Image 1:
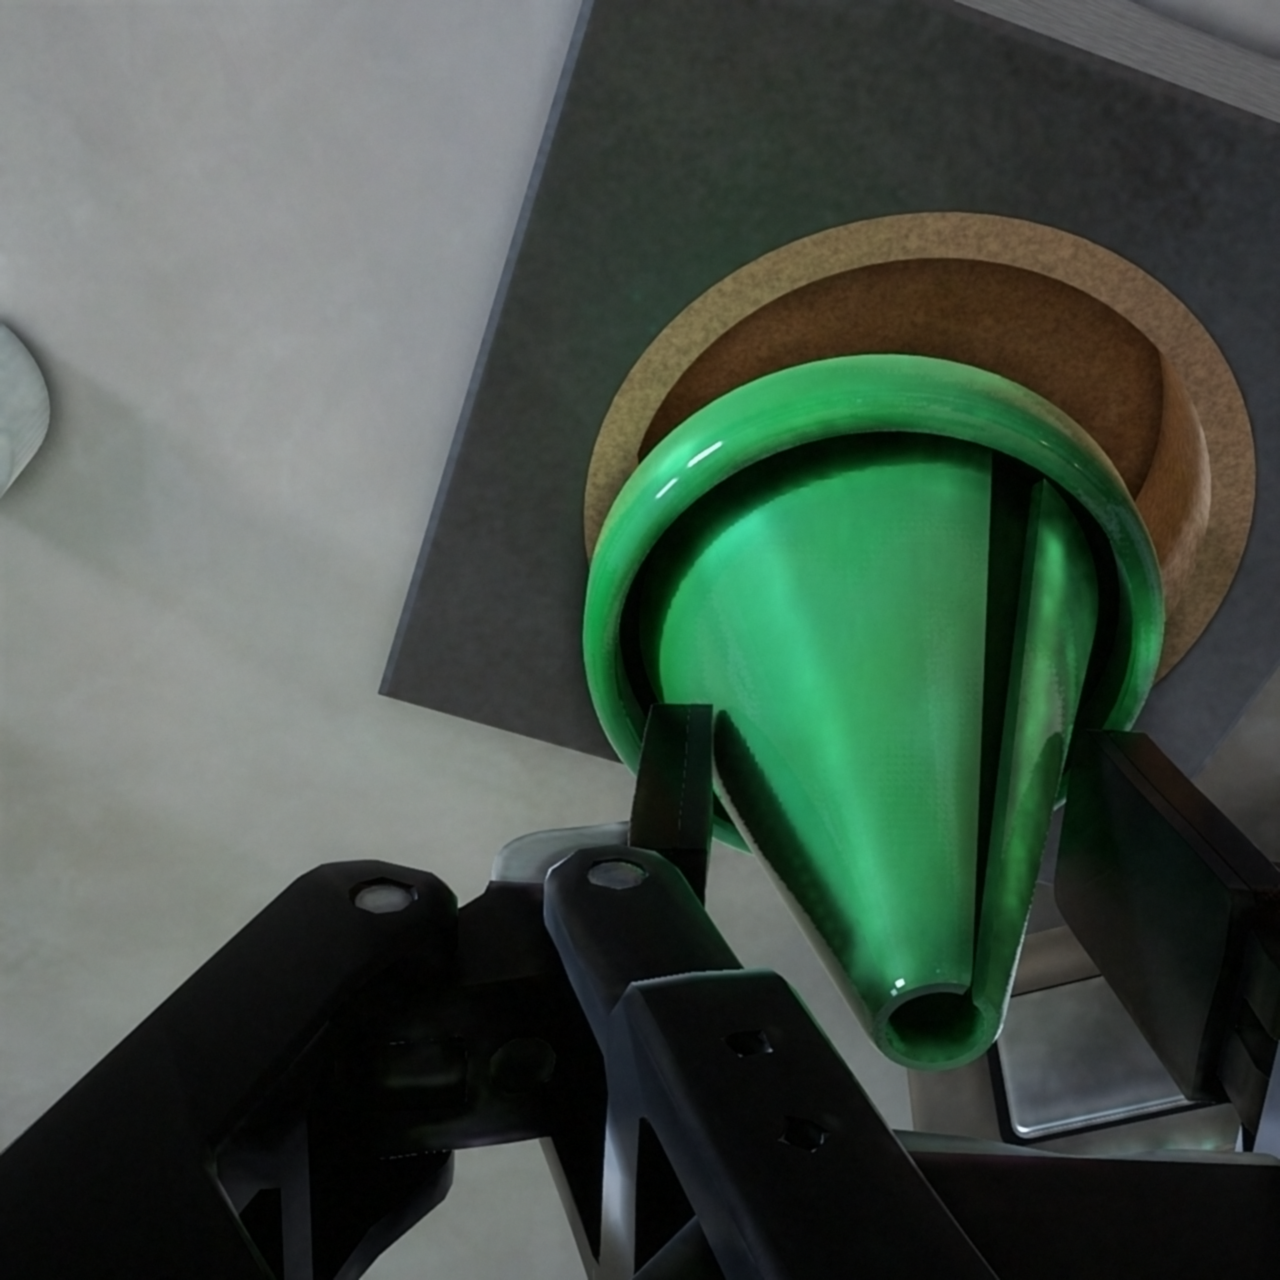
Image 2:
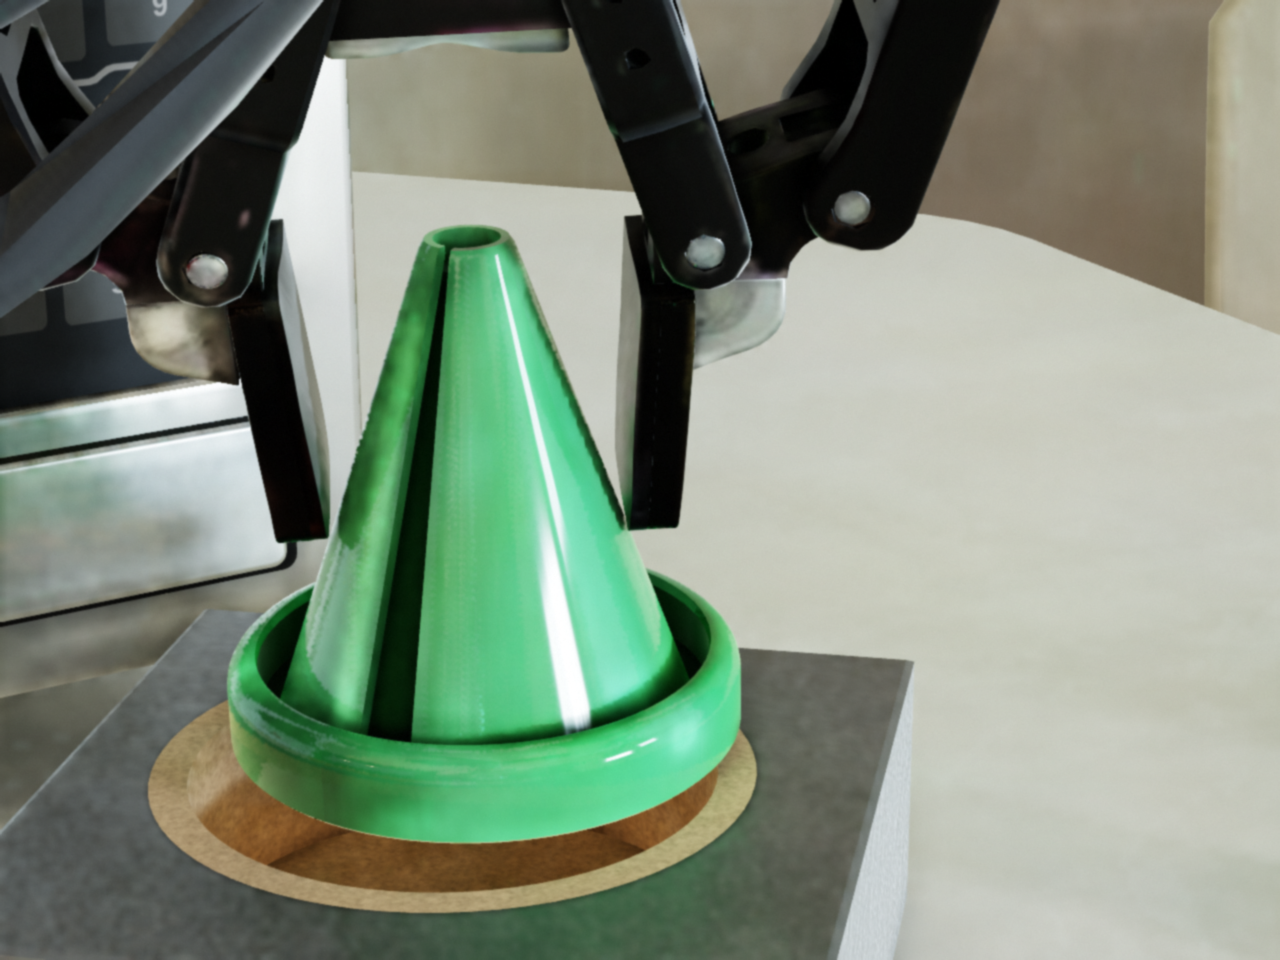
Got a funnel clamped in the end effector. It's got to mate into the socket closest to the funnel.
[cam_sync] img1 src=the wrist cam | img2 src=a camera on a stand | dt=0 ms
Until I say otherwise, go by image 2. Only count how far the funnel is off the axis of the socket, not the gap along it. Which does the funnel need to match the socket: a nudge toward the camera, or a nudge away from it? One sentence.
It needs a nudge toward the camera.
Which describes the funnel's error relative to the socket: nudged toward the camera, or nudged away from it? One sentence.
It's nudged away from the camera.
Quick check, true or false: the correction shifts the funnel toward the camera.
True
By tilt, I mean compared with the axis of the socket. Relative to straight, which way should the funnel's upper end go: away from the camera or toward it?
Its upper end should go away from the camera.
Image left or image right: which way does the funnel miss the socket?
Image right
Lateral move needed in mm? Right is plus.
-4.6 mm
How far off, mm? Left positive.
-4.6 mm
